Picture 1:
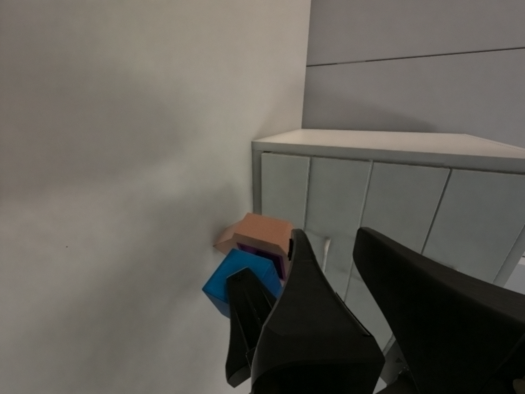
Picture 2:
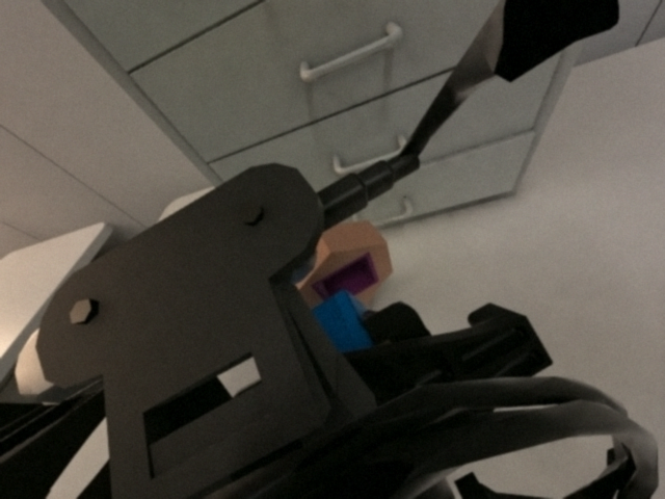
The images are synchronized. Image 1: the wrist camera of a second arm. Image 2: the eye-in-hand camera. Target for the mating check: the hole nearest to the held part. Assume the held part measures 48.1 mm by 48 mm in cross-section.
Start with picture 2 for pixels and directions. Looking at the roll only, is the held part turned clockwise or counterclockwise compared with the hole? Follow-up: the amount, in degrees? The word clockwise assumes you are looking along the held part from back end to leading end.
counterclockwise, 8 deg
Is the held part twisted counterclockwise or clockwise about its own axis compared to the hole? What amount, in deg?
counterclockwise, 8 deg
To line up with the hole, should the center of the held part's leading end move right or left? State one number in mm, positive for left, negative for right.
-25.4
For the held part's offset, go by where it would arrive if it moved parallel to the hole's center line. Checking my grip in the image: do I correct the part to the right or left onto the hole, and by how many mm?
Right, 25.4 mm
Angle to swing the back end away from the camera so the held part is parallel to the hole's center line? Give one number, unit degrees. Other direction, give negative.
-5
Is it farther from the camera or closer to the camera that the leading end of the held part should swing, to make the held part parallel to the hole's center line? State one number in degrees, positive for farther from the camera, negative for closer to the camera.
5
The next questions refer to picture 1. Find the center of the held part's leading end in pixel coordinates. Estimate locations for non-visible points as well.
(258, 268)
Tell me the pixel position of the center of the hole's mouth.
(262, 262)
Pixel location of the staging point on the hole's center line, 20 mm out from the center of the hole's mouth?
(254, 277)
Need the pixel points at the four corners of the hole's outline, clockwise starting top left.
(239, 244), (279, 256), (283, 279), (248, 267)
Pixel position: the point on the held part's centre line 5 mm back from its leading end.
(255, 272)
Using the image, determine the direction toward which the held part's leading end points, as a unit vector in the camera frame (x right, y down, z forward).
[0.49, -0.61, 0.62]
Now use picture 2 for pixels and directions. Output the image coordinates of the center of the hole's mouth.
(348, 283)
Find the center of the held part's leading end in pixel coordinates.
(330, 311)
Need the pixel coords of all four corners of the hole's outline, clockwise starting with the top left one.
(315, 285), (366, 256), (375, 281), (333, 305)
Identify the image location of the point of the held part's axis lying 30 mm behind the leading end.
(345, 345)
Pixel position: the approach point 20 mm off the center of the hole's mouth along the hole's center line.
(358, 300)
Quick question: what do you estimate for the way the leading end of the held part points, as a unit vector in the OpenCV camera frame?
[-0.40, -0.72, 0.57]
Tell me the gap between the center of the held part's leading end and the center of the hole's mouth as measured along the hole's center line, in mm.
19.3 mm
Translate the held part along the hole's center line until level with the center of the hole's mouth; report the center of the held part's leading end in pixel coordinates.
(322, 292)
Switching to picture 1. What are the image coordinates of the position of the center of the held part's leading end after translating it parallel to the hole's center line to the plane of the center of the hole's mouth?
(265, 252)
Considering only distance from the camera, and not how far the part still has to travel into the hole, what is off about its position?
It is too close to the camera
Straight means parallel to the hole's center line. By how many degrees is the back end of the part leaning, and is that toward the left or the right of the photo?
5°, toward the left.
